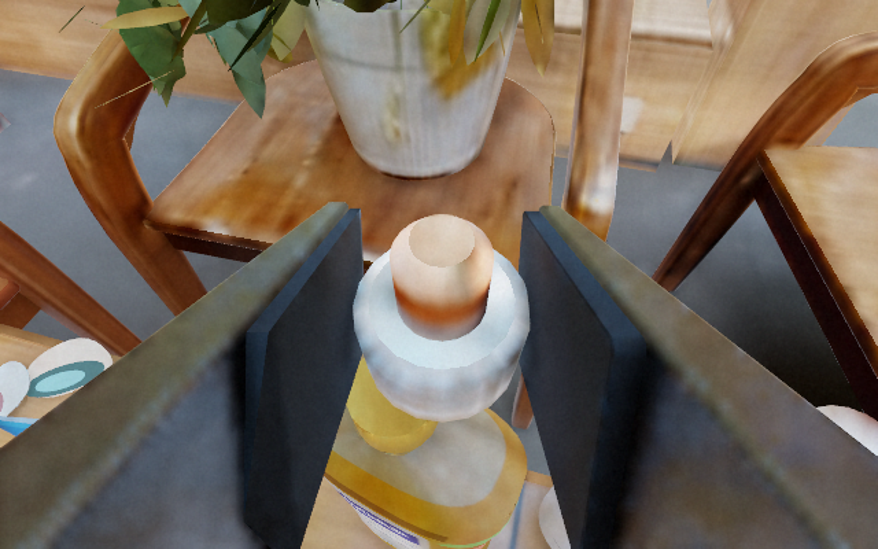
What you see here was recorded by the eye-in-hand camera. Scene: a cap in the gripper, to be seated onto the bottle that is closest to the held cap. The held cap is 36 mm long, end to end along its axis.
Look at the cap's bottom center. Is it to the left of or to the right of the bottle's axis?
Right
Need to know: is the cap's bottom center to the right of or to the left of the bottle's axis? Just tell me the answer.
Right
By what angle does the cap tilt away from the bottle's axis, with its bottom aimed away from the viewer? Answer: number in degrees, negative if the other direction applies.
3
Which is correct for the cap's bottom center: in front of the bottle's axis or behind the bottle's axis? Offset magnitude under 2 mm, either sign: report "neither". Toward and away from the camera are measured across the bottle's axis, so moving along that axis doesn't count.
In front
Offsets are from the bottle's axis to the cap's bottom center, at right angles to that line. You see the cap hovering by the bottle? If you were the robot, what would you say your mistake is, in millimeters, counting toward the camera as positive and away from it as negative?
+5.4 mm
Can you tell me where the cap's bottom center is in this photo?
(442, 345)
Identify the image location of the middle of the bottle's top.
(392, 389)
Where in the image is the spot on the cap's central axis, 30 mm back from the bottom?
(441, 264)
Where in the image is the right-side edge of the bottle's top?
(439, 381)
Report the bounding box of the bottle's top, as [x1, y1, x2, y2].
[345, 346, 439, 437]
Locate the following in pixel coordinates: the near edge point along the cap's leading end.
(455, 421)
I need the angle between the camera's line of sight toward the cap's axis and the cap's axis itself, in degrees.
24°
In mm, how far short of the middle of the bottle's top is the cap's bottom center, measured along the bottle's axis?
31.7 mm
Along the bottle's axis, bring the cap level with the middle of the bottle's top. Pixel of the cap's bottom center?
(443, 401)
